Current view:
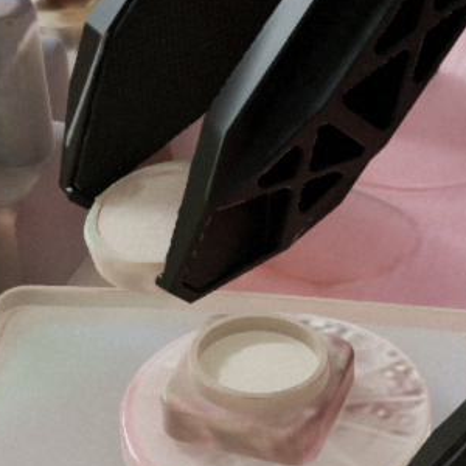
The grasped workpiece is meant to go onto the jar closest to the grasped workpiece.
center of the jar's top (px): [257, 353]
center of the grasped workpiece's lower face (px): [178, 238]
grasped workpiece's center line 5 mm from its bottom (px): [171, 216]
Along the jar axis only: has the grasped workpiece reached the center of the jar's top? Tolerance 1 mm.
no
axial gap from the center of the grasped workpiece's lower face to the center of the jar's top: 23 mm
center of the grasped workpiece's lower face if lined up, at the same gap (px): [253, 248]
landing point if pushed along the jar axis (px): [186, 343]
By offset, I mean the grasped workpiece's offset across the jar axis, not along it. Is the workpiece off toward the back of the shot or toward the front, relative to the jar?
Toward the back
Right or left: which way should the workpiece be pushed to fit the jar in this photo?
It should be pushed to the right.
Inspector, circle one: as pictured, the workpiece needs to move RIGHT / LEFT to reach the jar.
Right
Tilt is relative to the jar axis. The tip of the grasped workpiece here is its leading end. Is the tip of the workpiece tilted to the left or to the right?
The tip is tilted to the right.
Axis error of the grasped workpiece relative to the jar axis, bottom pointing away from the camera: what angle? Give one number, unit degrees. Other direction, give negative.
2.3
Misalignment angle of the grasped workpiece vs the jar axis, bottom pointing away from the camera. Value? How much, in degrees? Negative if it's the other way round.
2.3
